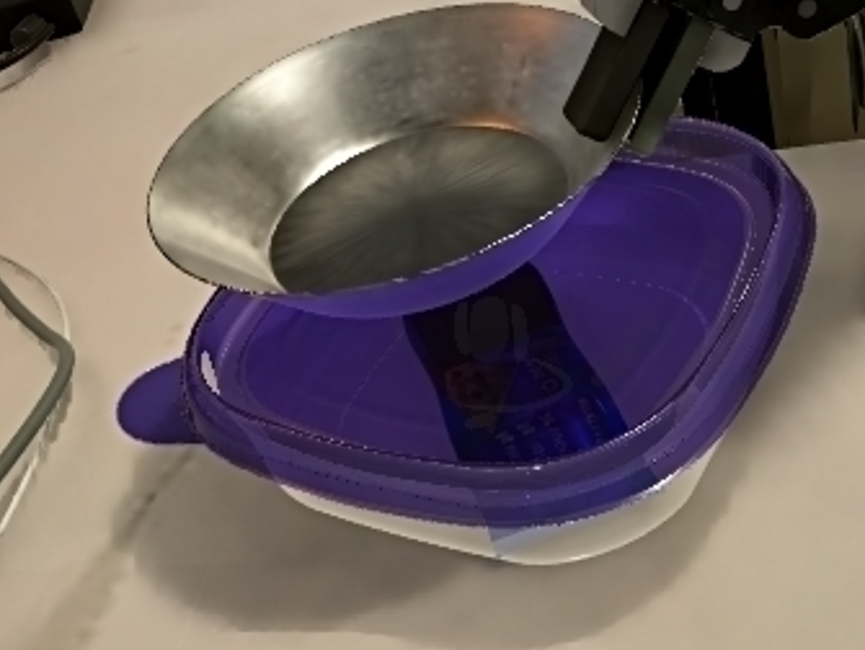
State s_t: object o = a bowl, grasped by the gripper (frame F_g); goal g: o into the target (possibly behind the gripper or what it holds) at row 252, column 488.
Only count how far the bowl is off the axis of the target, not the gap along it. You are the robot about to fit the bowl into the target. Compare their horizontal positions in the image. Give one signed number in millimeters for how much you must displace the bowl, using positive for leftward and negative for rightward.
-16.1 mm

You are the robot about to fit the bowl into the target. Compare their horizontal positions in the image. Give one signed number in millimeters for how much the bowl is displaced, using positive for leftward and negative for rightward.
+16.1 mm

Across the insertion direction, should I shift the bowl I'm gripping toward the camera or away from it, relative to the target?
I should shift it away from the camera.

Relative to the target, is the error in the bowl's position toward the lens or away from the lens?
Toward the lens

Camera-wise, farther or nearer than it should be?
Nearer
